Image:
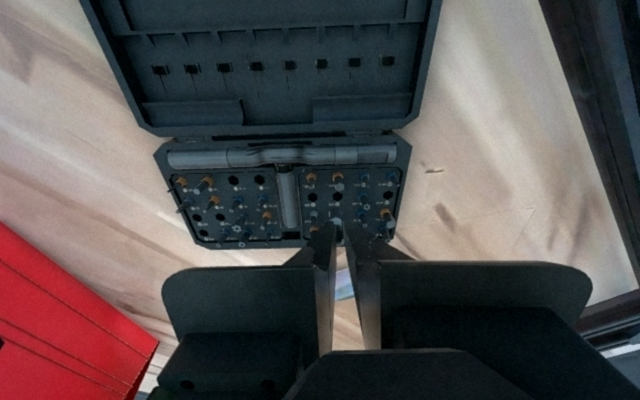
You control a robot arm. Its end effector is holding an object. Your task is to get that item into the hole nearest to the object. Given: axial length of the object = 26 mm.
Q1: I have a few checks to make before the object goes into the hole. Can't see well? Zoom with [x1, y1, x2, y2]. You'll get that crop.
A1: [270, 160, 380, 270]
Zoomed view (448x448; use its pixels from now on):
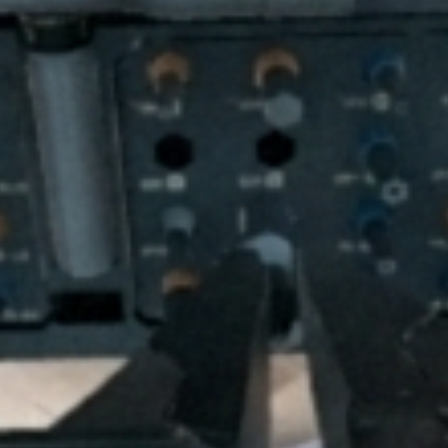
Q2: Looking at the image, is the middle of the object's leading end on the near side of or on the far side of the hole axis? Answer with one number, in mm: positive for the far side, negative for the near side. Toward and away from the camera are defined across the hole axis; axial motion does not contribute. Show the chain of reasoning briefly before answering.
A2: Leading end at (263, 208), hole at (275, 149)
Gap along the axis ≈ 24.6 mm
Pushed straight in, it lands at (254, 129)
Its miss has a component of 23.1 px to the near side
Scale that way ≈ 5.01 px/mm
Offset = 23.1 / 5.01 = 4.6 mm
=> -4.6
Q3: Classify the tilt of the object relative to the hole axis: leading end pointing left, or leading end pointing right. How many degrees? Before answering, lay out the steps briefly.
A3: Leading end at (263, 208)
20 mm back along its center line: (275, 306)
If it were straight, that would be at (273, 297)
The difference has a component of 1.0 px right
At about 7.98 px/mm, that's 1.0 / 7.98 = 0.1 mm
Its tail end leans asin(0.1 / 20) = 0° that way
=> 0°
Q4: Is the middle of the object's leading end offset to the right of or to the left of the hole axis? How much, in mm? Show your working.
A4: Leading end at (263, 208), hole at (275, 149)
Gap along the axis ≈ 24.6 mm
Pushed straight in, it lands at (254, 129)
Its miss has a component of 18.7 px left
Scale that way ≈ 5.75 px/mm
Offset = 18.7 / 5.75 = 3.3 mm
=> Left, 3.3 mm
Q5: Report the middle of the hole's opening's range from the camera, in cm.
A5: 14.1 cm
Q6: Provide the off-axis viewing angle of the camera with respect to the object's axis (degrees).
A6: 38°
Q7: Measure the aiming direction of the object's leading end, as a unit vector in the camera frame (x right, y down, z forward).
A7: [-0.02, -0.57, 0.82]
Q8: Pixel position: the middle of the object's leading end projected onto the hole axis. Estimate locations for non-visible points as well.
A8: (288, 231)
